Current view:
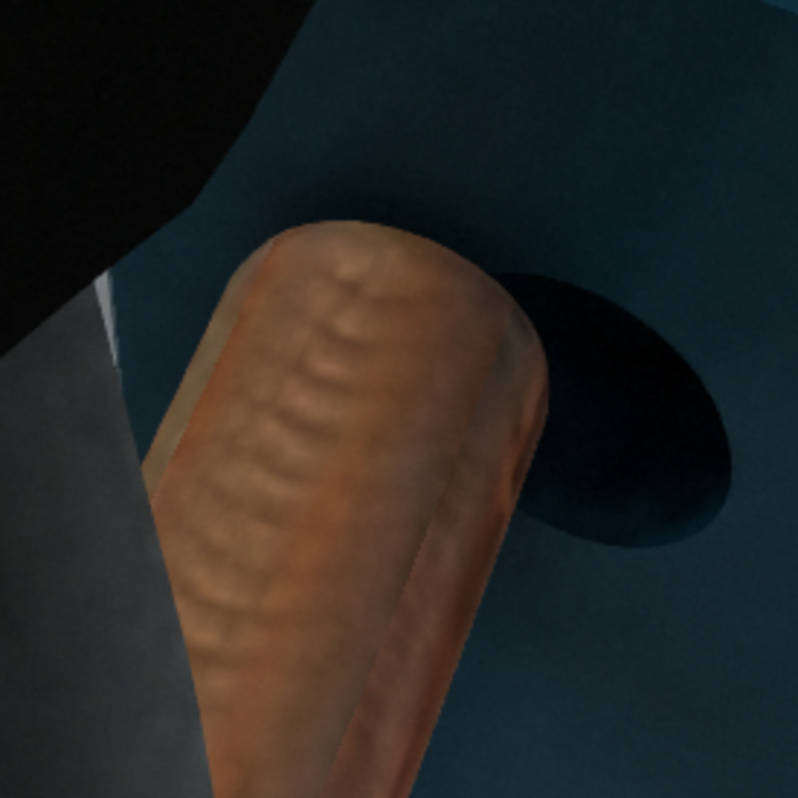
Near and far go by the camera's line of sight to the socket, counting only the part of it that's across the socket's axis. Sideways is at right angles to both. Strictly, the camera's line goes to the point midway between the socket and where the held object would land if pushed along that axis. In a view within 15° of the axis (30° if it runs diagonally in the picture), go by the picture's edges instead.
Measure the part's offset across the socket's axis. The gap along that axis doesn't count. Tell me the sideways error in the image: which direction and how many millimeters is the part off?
Left, 14.1 mm
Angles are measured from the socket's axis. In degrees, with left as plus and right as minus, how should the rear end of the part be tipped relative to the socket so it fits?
+10°
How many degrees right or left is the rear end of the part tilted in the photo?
10° right.
